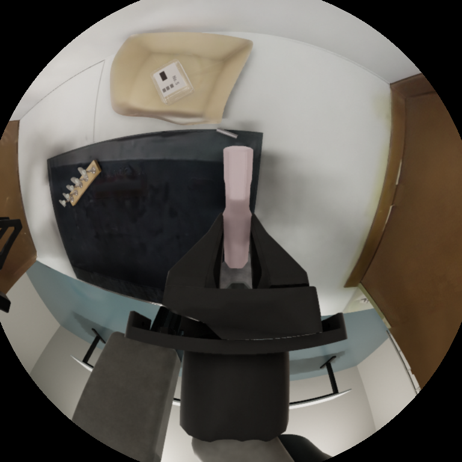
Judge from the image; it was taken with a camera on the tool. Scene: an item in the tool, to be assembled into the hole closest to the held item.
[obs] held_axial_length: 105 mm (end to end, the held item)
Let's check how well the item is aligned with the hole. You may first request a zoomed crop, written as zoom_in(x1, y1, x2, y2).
zoom_in(160, 170, 320, 330)
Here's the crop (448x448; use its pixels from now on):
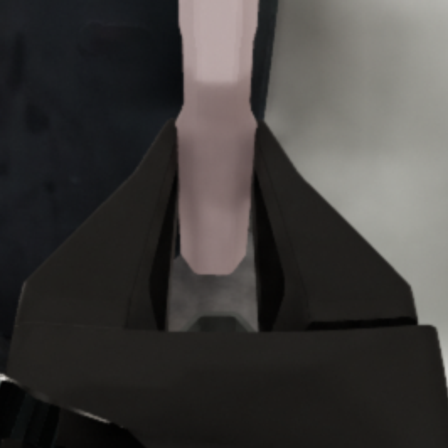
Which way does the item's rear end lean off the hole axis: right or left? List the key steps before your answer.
Leading end at (213, 254)
50 mm back along its center line: (216, 134)
If it were straight, that would be at (208, 117)
The difference has a component of 7.2 px right
At about 3.44 px/mm, that's 7.2 / 3.44 = 2.1 mm
Its rear end leans asin(2.1 / 50) = 2° that way, so its leading end points left
Final answer: Right
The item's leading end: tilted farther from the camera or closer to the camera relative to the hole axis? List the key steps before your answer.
If it were straight, the item would be seen about 55° from end-on
It's seen about 42° from end-on
Its rear end leans 55 - 42 = 13° closer to the camera, so its leading end points farther from the camera
Final answer: Farther
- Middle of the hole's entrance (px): (216, 335)
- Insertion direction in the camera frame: [0.05, 0.91, 0.42]
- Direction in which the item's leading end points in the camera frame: [0.00, 0.79, 0.61]
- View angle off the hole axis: 45°
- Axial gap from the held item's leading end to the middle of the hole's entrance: 39.4 mm
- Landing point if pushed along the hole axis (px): (216, 335)
